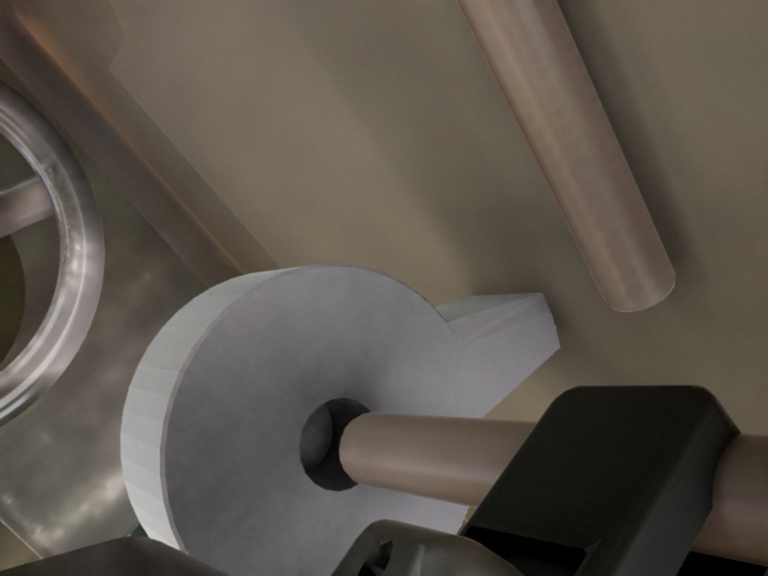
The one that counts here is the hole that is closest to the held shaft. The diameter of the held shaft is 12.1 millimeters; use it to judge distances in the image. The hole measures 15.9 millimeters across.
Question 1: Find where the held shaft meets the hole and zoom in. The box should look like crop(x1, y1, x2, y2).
crop(290, 306, 560, 576)
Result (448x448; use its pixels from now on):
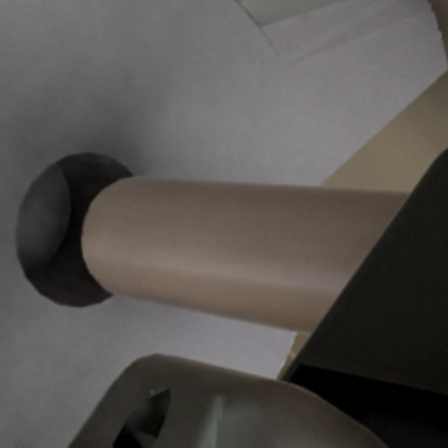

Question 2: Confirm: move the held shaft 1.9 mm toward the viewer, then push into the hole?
Not yet. Tilt the held shaft's back end 3 degrees toward the bottom of the picture, pivoting on its leading end. Then make that move, and guide it straight in.

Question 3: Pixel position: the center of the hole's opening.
(84, 229)

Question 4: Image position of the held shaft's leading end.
(129, 236)

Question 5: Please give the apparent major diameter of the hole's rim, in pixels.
156 px

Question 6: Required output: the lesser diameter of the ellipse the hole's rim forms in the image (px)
132 px

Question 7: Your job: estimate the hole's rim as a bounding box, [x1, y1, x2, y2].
[15, 152, 149, 307]

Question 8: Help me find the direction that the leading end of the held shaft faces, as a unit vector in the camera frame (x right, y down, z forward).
[-0.53, 0.10, 0.84]

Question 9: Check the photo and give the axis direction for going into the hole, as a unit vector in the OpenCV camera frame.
[-0.53, 0.04, 0.85]

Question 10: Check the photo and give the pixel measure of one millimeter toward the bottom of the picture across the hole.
9.8

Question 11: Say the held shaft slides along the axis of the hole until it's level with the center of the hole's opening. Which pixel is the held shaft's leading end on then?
(100, 229)

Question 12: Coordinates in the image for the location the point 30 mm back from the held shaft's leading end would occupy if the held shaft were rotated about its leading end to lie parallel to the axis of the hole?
(313, 281)
